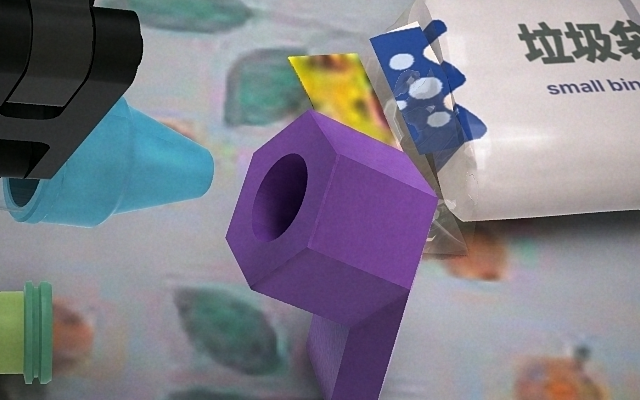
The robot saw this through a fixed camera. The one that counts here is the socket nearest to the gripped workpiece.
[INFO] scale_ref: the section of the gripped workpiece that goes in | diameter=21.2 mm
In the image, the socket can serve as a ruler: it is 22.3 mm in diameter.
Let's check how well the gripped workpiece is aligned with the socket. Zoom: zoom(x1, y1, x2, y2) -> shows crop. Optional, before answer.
zoom(40, 10, 370, 340)
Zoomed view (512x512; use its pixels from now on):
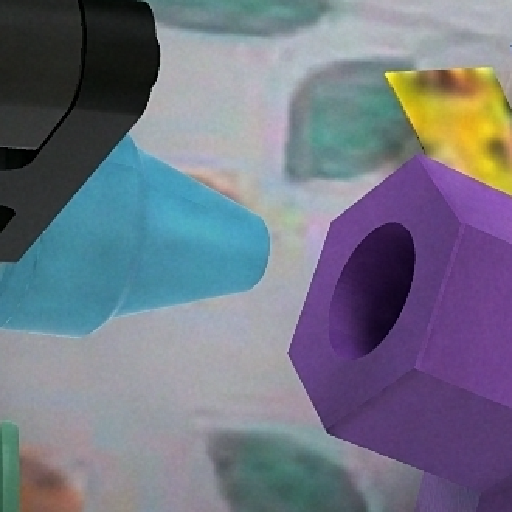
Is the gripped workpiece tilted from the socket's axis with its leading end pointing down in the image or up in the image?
Up
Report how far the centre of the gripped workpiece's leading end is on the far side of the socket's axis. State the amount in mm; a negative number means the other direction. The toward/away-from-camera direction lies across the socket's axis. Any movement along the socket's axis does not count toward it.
-2.3
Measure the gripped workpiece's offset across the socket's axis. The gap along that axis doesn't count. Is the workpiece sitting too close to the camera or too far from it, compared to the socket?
Too close
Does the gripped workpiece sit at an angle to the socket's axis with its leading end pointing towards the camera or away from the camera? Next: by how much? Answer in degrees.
Towards, 1°
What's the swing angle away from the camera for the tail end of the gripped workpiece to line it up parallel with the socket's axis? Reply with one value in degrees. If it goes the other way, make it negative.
-1
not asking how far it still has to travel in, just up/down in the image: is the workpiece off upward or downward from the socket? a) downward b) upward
a
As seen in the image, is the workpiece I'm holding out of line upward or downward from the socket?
downward
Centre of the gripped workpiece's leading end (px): (255, 253)
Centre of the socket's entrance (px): (370, 291)
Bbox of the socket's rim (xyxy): [328, 222, 415, 360]
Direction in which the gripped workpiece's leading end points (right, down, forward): [0.87, 0.13, 0.48]
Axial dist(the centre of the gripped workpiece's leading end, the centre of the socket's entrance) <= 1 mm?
No
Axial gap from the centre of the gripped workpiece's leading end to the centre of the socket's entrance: 21.5 mm
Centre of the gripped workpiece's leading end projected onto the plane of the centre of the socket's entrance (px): (373, 303)
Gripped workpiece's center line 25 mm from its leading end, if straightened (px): (109, 192)
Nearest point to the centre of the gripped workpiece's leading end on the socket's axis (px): (253, 241)
